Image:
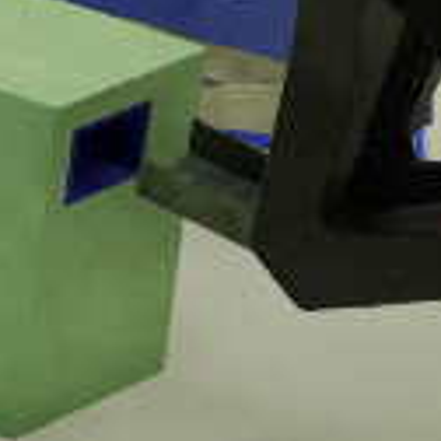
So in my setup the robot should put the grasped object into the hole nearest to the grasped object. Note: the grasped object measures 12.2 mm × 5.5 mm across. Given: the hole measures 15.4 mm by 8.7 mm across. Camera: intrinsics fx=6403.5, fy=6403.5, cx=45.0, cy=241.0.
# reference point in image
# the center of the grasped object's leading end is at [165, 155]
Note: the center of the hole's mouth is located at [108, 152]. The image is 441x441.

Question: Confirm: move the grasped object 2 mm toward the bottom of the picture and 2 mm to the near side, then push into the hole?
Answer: Not yet. Swing the grasped object's tail end 7° toward the top of the picture and 5° to the near side, pivoting on its leading end. Twist it 13° clockwise, as seen from its tail end. Then make that move, and push it straight in.
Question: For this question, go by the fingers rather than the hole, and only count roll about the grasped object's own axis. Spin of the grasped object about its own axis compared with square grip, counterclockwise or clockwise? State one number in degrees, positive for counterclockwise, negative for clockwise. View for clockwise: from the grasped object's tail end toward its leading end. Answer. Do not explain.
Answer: -1
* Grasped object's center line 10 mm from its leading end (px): [232, 188]
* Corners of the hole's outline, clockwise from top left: [78, 133], [145, 106], [137, 171], [69, 199]
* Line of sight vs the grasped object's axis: 67°
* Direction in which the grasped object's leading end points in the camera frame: [-0.82, -0.41, 0.40]
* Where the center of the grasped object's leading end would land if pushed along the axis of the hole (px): [120, 140]
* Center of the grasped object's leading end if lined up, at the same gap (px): [153, 167]
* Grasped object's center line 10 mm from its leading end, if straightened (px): [233, 178]
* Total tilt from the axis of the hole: 9°
